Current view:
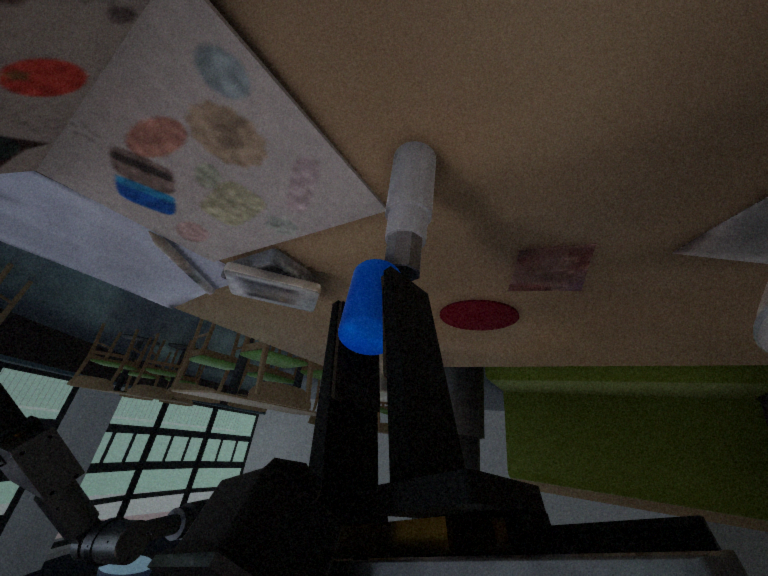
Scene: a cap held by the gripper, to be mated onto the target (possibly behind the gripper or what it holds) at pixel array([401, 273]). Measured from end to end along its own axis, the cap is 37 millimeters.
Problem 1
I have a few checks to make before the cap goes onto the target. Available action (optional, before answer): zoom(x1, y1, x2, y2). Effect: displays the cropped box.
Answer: zoom(270, 210, 440, 380)
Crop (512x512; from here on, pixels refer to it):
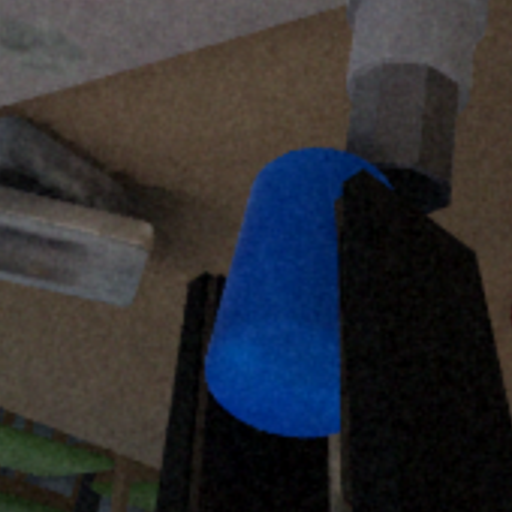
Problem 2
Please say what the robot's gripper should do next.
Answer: Tilt the cap's back end 21 degrees to the far side, pivoting on its leading end. Move the cap 11.3 mm right. Then push it straight on.
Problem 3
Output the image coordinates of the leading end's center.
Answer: [324, 206]
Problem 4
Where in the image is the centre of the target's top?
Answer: [396, 191]
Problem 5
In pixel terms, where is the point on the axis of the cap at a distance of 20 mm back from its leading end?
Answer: [308, 294]
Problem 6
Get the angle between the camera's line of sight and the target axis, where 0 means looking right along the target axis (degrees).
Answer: 61
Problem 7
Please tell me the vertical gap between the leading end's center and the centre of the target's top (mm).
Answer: 4.8
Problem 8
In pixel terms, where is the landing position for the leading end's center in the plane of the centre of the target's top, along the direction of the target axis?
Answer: [327, 180]
